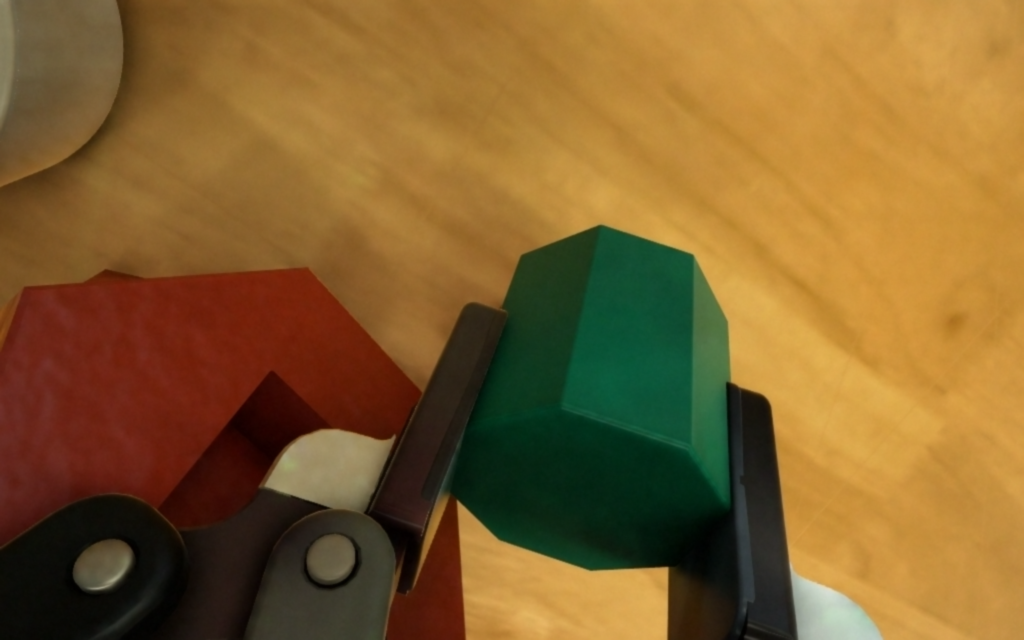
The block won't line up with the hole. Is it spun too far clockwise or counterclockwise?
It's spun 5° too far counterclockwise.
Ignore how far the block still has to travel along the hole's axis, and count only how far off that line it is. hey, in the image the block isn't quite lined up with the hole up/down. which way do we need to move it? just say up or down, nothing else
down
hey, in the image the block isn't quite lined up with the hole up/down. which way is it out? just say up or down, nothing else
up
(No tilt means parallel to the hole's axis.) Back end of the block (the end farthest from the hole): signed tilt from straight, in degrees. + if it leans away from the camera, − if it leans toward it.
-2°
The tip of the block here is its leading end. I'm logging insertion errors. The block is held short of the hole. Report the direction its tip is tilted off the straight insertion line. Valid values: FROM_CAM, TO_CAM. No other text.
FROM_CAM
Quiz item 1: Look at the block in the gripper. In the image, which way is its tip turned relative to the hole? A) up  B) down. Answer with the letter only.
A
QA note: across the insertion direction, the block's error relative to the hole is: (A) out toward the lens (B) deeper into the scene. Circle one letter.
B
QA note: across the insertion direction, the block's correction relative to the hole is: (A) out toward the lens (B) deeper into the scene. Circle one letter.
A
